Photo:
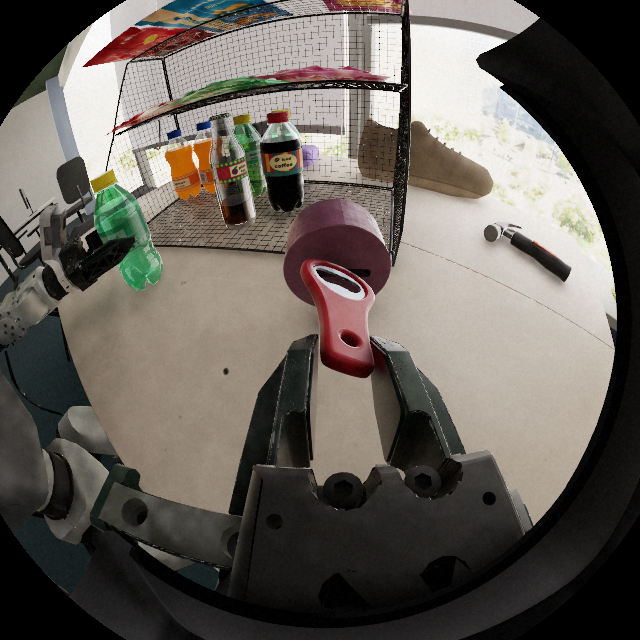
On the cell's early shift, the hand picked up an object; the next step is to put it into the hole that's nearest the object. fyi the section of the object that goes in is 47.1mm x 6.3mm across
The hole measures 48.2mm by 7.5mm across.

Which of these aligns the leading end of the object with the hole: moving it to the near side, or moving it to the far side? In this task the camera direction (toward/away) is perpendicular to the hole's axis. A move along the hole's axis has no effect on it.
Far side
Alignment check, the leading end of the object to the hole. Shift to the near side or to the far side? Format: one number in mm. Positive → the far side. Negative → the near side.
10.6
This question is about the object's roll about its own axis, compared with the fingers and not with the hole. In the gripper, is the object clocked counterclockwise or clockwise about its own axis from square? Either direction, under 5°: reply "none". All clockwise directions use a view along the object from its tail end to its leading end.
Clockwise
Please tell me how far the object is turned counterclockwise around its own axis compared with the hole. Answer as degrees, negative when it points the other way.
-23
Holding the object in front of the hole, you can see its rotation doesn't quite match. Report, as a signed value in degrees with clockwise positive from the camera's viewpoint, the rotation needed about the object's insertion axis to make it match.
-23 degrees
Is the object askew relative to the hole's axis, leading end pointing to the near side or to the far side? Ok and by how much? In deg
Far side, 17°
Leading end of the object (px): (336, 267)
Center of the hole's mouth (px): (337, 272)
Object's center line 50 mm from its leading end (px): (341, 303)
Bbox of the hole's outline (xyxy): [304, 268, 370, 277]
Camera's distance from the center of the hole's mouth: 18.7 cm
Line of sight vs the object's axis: 21°
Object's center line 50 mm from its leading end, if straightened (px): (342, 325)
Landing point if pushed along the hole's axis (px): (335, 261)
